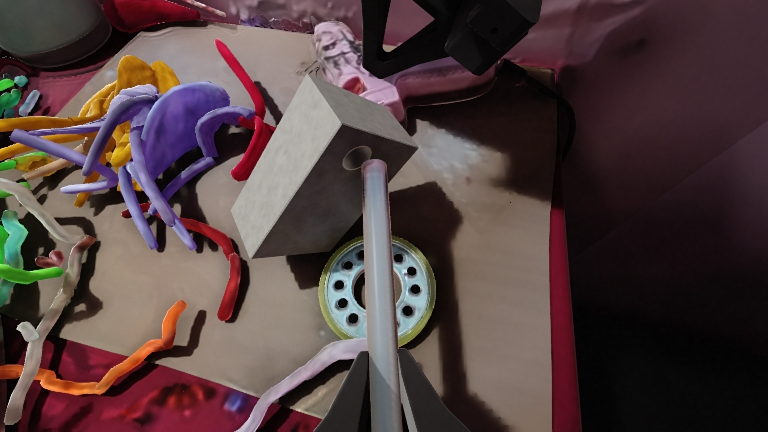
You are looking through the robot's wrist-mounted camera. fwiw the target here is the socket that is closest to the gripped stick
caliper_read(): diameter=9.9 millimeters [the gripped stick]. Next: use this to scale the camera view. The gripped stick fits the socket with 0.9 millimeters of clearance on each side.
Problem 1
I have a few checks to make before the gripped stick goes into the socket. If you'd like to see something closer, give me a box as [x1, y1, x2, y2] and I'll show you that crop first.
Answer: [310, 110, 470, 270]
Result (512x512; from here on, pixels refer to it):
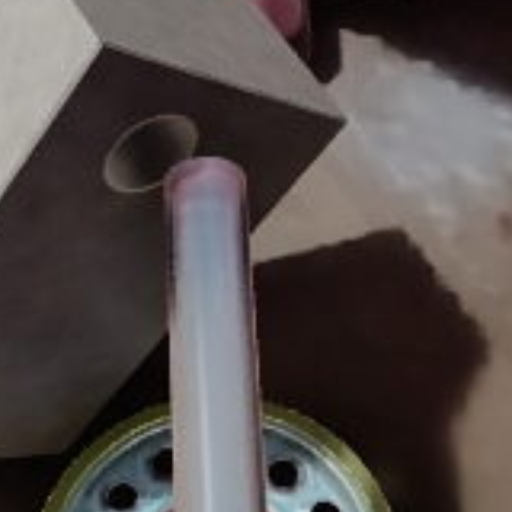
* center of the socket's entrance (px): [151, 154]
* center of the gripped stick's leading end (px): [205, 179]
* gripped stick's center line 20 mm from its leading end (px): [212, 327]
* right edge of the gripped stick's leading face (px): [243, 171]
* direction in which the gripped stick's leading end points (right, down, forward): [-0.05, -0.92, 0.39]
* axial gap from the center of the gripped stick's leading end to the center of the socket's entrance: 5.0 mm
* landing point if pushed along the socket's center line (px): [185, 151]
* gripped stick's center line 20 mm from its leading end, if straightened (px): [288, 300]
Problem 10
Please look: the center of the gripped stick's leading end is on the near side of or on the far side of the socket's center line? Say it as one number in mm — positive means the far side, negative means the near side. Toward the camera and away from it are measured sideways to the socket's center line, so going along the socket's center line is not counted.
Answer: 3.6
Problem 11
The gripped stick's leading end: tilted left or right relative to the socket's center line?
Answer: right
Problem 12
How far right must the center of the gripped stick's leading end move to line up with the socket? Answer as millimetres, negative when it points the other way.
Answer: -3.7
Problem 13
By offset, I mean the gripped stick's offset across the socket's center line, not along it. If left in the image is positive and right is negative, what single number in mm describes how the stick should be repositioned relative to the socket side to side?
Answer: +3.7 mm
